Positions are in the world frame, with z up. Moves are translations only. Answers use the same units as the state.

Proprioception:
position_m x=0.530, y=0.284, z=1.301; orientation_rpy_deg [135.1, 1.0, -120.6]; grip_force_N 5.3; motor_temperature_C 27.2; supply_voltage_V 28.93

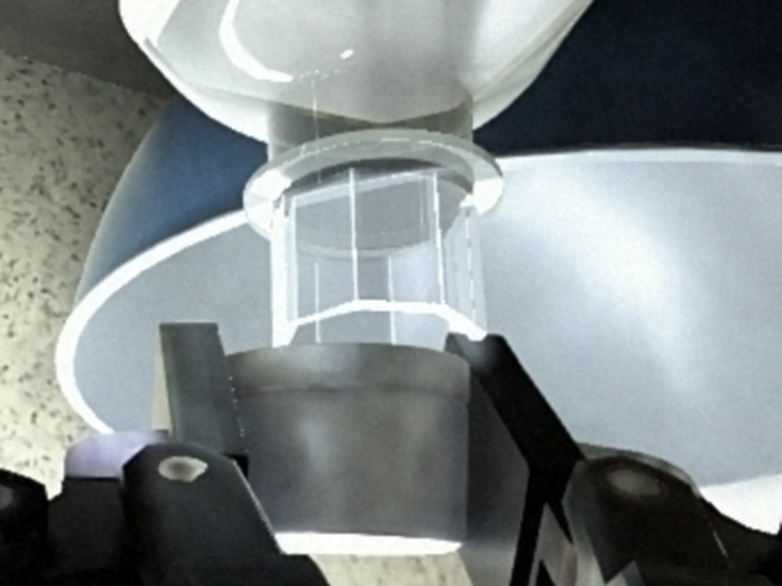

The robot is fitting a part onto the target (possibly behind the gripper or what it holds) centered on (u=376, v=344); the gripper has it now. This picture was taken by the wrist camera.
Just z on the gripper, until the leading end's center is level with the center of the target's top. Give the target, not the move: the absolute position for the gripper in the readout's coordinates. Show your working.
Now at x=0.530, y=0.284, z=1.301
Move by x=0.000, y=0.000, z=-0.004
x: 0.530 + 0.000 = 0.530
y: 0.284 + 0.000 = 0.284
z: 1.301 - 0.004 = 1.297
Answer: x=0.530, y=0.284, z=1.297
